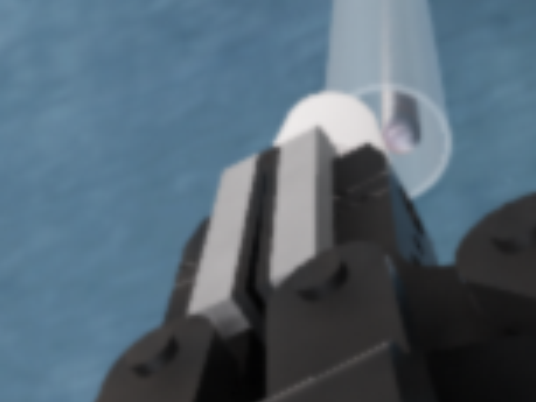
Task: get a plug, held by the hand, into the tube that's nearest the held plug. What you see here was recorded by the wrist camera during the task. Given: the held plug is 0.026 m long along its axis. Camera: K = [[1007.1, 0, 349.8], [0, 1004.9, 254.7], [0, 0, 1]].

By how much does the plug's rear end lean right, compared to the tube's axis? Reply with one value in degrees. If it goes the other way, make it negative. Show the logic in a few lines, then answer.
Leading end at (331, 136)
10 mm back along its center line: (329, 163)
If it were straight, that would be at (329, 164)
The difference has a component of 0.0 px right
At about 6.72 px/mm, that's 0.0 / 6.72 = 0.0 mm
Its rear end leans asin(0.0 / 10) = 0° that way
Answer: 0
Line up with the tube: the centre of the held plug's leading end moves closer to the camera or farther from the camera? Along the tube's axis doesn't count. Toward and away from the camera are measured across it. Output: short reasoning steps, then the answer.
Leading end at (331, 136), tube at (385, 146)
Gap along the axis ≈ 1.7 mm
Pushed straight in, it lands at (331, 132)
Its miss has a component of 13.8 px closer to the camera
Scale that way ≈ 5.76 px/mm
Offset = 13.8 / 5.76 = 2.4 mm
Answer: Farther
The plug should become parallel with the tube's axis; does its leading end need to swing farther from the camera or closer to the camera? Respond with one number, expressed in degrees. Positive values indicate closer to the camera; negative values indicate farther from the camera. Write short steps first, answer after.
Leading end at (331, 136)
10 mm back along its center line: (329, 163)
If it were straight, that would be at (329, 164)
The difference has a component of 1.1 px closer to the camera
At about 6.08 px/mm, that's 1.1 / 6.08 = 0.2 mm
Its rear end leans asin(0.2 / 10) = 1° that way, so its leading end points farther from the camera
Answer: +1
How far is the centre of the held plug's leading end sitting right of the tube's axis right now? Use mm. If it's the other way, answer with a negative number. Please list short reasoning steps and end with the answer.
Leading end at (331, 136), tube at (385, 146)
Gap along the axis ≈ 1.7 mm
Pushed straight in, it lands at (331, 132)
Its miss has a component of 54.0 px left
Scale that way ≈ 6.28 px/mm
Offset = 54.0 / 6.28 = 8.6 mm
Answer: -8.6
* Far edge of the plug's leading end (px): (331, 180)
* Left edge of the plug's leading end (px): (282, 136)
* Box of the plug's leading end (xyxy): [282, 90, 380, 180]
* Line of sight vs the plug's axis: 23°
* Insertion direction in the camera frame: [0.01, -0.51, 0.86]
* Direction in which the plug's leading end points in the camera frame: [0.01, -0.49, 0.87]
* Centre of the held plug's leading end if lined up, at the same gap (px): (385, 151)
